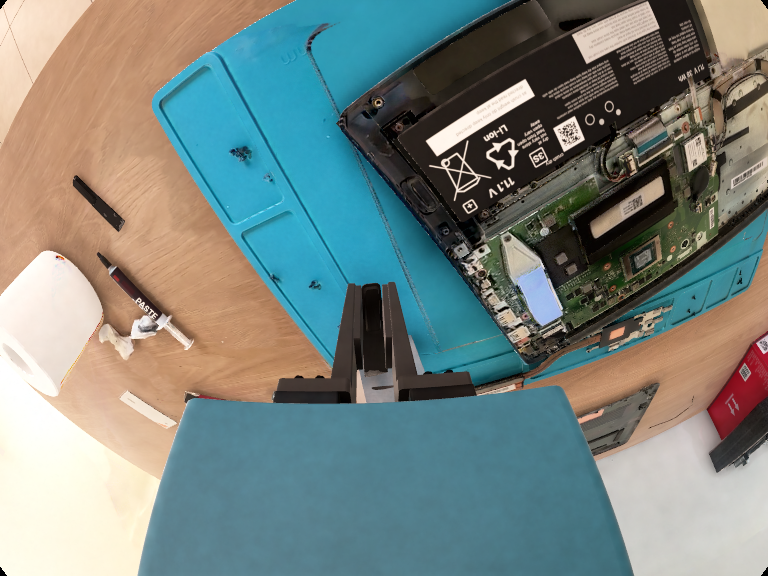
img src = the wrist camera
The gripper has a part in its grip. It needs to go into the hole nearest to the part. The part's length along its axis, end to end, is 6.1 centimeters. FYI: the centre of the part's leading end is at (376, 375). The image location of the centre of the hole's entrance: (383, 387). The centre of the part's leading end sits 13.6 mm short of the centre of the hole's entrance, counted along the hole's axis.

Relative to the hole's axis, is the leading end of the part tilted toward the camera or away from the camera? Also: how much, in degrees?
Toward, 17°
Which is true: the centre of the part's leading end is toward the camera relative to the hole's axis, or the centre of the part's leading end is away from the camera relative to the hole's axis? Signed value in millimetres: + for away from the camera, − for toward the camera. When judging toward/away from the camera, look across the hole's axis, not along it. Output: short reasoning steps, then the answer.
Leading end at (376, 375), hole at (383, 387)
Gap along the axis ≈ 13.6 mm
Pushed straight in, it lands at (373, 387)
Its miss has a component of 2.3 px toward the camera
Scale that way ≈ 1.24 px/mm
Offset = 2.3 / 1.24 = 1.9 mm
Answer: -1.9
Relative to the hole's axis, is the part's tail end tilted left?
Yes
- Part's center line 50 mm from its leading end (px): (372, 302)
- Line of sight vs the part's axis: 54°
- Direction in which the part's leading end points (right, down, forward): [0.03, 0.94, 0.35]
